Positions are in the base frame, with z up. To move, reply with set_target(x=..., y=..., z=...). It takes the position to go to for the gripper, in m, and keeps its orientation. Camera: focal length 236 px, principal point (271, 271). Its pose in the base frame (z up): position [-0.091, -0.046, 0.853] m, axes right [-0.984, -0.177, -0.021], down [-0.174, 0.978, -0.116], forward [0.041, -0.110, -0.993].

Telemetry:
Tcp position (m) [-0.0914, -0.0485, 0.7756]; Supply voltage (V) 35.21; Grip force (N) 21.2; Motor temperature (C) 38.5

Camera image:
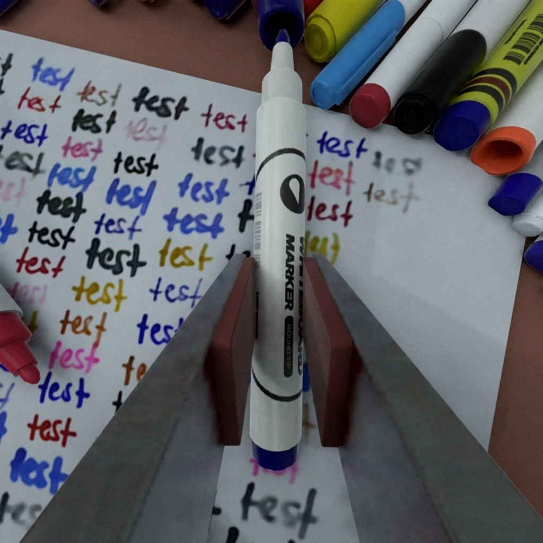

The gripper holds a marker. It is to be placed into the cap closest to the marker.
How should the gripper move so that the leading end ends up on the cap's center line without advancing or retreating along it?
set_target(x=-0.0914, y=-0.0494, z=0.7661)
